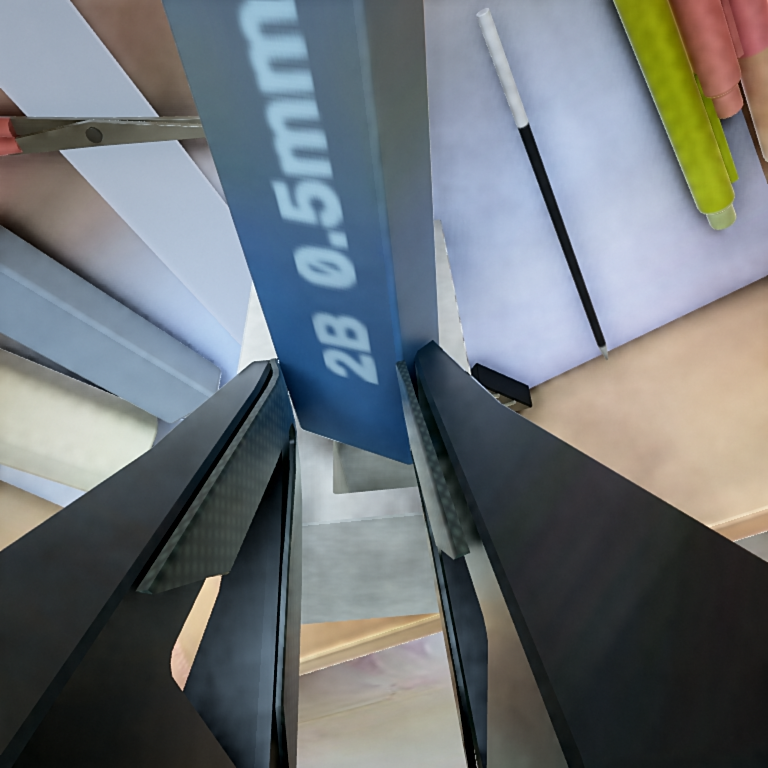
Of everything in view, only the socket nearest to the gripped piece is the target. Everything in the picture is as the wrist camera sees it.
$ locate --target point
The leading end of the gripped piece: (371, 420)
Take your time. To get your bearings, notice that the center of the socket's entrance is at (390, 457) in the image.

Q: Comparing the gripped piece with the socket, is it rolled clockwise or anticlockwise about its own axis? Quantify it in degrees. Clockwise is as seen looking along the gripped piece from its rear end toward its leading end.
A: 27.8 degrees clockwise
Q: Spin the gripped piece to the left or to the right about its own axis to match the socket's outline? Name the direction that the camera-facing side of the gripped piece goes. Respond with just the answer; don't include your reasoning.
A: Right
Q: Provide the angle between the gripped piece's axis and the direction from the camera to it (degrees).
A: 39.7
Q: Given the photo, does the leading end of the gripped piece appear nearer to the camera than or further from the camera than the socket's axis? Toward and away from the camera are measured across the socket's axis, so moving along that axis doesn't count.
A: Nearer
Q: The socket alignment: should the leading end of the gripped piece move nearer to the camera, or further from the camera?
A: Further
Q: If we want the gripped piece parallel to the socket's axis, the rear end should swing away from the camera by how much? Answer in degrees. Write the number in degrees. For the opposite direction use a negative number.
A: -0.3
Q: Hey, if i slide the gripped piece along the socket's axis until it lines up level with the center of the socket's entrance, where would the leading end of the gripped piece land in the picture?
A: (380, 464)
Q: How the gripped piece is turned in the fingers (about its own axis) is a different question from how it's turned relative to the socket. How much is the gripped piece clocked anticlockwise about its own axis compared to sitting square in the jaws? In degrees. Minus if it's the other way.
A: -28.9
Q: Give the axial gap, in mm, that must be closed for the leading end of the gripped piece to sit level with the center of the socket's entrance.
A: 14.2 mm
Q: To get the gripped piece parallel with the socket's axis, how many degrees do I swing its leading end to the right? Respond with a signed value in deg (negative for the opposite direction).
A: 0.5
